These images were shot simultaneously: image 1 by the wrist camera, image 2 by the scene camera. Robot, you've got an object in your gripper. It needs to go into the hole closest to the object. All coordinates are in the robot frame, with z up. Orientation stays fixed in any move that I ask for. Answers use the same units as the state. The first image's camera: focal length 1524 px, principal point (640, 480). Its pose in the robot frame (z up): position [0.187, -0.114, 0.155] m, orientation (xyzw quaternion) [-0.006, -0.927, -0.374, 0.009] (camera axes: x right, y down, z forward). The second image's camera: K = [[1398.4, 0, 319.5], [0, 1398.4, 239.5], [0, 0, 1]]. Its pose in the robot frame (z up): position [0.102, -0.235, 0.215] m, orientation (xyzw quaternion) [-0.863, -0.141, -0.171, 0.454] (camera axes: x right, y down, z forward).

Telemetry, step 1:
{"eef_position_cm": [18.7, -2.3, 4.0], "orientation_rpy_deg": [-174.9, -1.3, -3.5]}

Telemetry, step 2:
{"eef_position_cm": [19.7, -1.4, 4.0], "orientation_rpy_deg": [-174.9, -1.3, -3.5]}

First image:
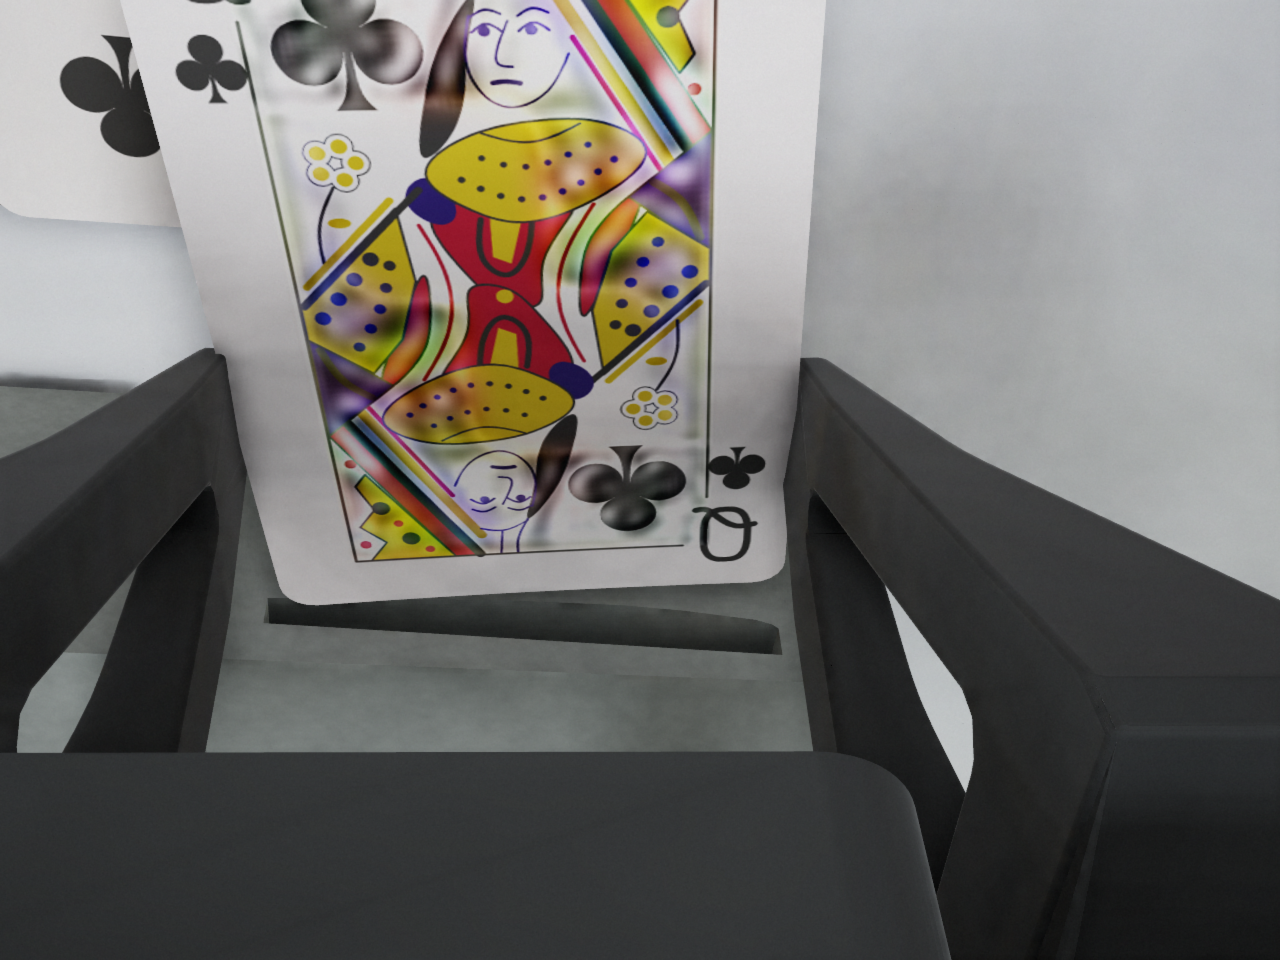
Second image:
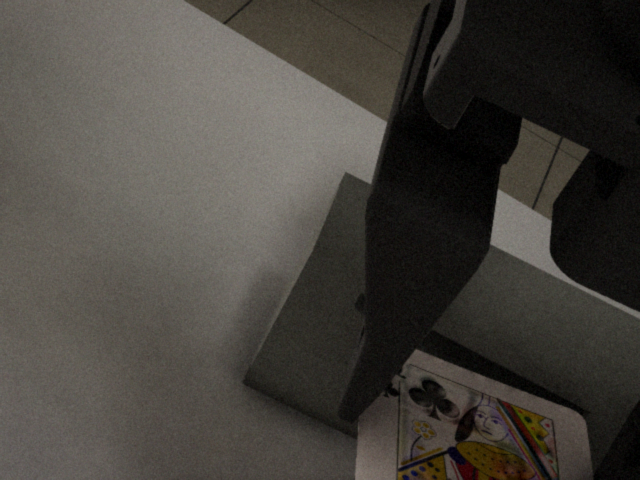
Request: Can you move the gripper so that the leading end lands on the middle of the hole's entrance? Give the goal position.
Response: [19.9, -0.3, 3.5]
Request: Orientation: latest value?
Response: [-174.9, -1.3, -3.5]
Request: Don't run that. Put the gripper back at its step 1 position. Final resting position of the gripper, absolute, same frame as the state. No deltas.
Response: [18.7, -2.3, 4.0]
